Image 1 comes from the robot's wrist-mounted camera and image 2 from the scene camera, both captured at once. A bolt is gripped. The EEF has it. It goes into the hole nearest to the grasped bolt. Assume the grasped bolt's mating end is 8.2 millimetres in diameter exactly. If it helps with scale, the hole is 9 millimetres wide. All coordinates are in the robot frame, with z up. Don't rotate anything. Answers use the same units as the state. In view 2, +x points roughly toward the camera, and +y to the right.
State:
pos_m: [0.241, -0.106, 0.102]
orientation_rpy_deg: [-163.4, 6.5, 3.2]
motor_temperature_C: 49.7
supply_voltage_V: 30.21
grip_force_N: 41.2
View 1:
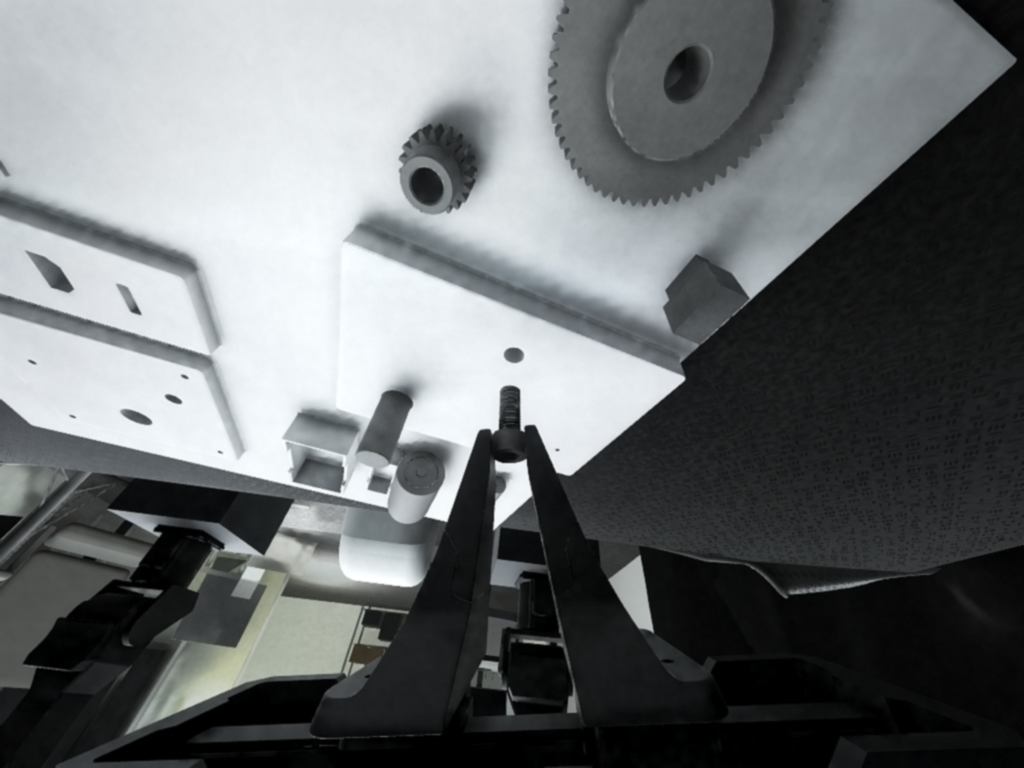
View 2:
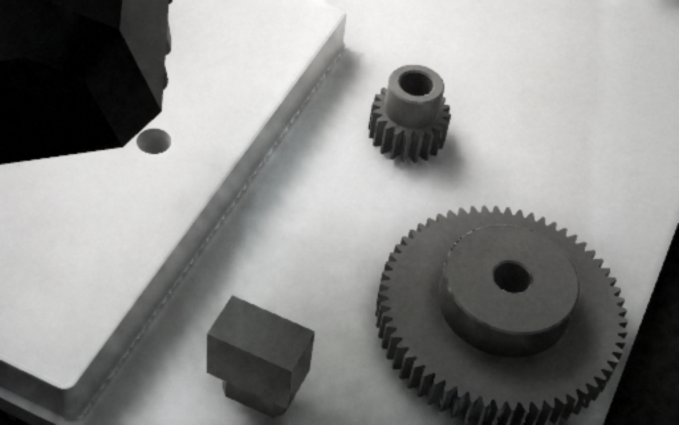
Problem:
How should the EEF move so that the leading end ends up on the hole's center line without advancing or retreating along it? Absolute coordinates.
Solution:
[0.241, -0.106, 0.102]
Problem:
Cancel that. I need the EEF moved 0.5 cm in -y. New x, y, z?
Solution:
[0.241, -0.111, 0.102]
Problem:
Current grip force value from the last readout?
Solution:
41.2 N
